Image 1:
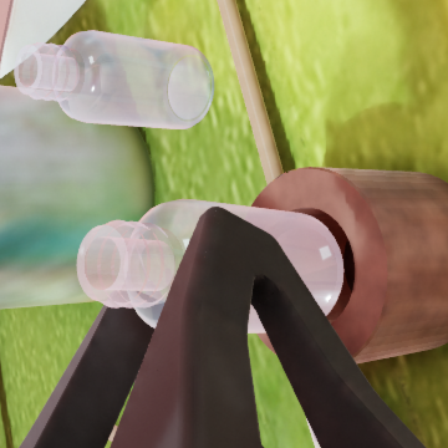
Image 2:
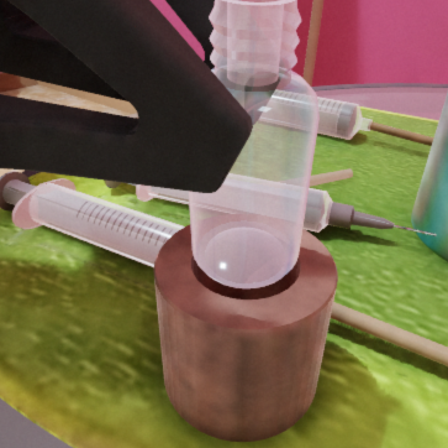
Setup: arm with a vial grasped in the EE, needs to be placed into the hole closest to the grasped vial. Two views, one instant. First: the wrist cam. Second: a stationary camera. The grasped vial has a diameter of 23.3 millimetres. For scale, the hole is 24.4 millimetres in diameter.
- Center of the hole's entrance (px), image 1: (306, 268)
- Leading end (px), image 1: (300, 272)
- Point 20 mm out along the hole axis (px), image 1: (235, 273)
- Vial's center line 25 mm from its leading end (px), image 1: (216, 268)
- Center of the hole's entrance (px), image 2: (245, 261)
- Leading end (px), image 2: (245, 253)
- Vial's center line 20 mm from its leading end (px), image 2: (248, 178)
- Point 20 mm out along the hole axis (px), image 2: (249, 181)
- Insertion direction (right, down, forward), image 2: [-0.03, 0.85, 0.52]
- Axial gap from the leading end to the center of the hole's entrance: 1.6 mm
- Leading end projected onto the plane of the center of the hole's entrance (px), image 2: (244, 259)
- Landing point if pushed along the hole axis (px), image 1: (305, 271)
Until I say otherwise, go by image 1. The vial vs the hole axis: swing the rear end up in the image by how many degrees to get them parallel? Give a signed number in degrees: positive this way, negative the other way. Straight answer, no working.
-4
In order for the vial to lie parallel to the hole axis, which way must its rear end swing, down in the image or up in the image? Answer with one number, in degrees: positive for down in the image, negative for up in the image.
4
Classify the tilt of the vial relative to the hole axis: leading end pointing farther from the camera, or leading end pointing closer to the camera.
Farther
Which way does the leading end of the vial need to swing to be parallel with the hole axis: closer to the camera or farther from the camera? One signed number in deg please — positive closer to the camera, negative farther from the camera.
5
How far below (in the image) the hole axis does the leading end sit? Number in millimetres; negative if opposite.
0.7
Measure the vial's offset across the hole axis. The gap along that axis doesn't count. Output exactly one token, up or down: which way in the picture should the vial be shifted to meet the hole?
up
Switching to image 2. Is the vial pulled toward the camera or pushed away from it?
pushed
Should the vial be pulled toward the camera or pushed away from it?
pulled
